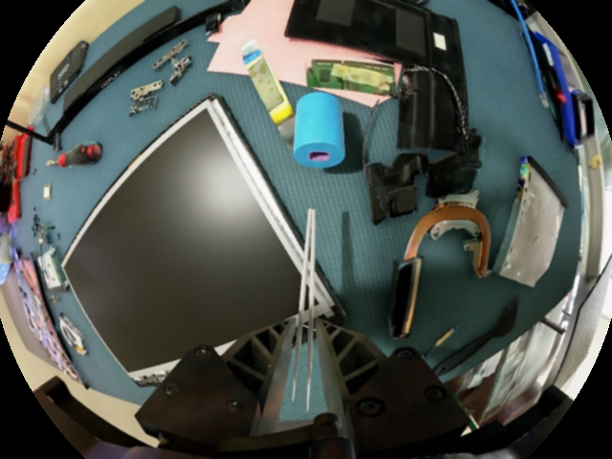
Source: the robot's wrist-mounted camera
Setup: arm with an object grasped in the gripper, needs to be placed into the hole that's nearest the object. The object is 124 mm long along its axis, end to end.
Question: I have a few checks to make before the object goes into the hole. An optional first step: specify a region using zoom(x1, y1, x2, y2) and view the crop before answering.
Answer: zoom(220, 120, 370, 270)
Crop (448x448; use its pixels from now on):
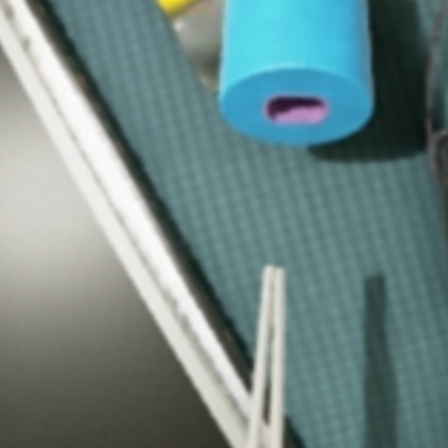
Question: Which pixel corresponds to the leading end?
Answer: (274, 267)
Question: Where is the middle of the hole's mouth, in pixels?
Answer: (295, 109)
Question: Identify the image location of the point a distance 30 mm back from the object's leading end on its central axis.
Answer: (265, 441)
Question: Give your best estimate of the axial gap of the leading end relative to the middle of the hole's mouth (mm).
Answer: 29.7 mm
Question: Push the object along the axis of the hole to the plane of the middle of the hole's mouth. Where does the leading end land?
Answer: (277, 118)
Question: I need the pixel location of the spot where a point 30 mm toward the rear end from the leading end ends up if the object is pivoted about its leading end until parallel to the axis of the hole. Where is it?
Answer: (270, 442)
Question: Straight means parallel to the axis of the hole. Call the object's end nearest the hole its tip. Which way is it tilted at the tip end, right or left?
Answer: right
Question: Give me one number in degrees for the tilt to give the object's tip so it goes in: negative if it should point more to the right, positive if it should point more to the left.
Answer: +2°
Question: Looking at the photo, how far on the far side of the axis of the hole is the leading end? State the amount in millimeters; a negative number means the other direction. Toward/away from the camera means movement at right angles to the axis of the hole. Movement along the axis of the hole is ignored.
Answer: 3.3
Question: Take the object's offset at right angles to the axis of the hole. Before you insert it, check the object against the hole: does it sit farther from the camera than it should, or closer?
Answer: Farther
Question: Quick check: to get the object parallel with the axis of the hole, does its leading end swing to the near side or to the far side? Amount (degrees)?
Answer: Far side, 7 deg
